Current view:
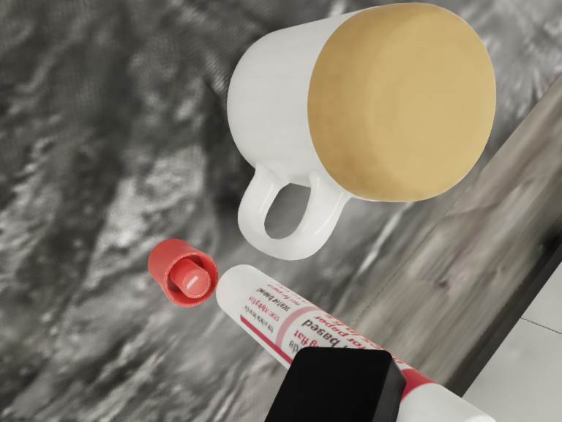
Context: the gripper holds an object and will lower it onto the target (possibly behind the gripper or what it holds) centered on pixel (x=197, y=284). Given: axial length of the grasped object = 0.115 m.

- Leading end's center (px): (239,289)
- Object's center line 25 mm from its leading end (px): (276,317)
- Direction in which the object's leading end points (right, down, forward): [-0.49, -0.18, 0.85]
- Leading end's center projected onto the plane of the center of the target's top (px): (236,287)
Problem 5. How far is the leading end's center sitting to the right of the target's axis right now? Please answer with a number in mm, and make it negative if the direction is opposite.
14
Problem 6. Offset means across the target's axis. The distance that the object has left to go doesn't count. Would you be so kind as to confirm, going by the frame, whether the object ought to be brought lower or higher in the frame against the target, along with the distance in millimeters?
Higher, 3 mm
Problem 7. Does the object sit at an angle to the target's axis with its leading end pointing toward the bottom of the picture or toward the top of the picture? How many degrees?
0°
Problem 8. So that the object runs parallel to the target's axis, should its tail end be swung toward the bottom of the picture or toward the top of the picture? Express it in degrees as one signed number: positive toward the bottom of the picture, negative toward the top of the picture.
0
